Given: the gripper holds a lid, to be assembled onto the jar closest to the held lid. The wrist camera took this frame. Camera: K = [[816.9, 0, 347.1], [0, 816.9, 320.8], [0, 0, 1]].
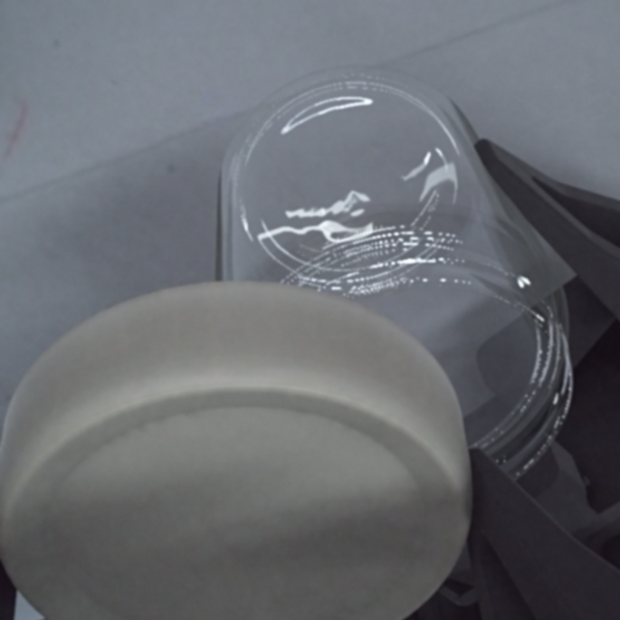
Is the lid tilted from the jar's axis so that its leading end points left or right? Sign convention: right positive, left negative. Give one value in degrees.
1
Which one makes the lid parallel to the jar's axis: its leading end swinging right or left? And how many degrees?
left, 1°
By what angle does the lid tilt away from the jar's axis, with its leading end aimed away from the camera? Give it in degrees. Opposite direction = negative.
-1
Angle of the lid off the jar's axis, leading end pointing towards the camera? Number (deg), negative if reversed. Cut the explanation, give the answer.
1
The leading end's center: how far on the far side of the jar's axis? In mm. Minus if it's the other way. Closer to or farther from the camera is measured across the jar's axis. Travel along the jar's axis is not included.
-13.2
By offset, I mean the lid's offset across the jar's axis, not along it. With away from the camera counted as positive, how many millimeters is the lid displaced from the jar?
-13.2 mm
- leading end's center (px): (241, 462)
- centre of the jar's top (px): (409, 417)
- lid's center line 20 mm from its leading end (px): (241, 552)
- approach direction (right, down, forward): [-0.12, -0.61, 0.79]
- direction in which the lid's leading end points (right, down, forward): [-0.10, -0.62, 0.78]
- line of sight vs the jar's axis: 46°
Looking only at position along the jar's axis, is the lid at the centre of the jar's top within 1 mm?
no
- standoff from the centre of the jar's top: 18.0 mm
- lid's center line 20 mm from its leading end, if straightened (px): (243, 551)
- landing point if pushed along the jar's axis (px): (239, 397)
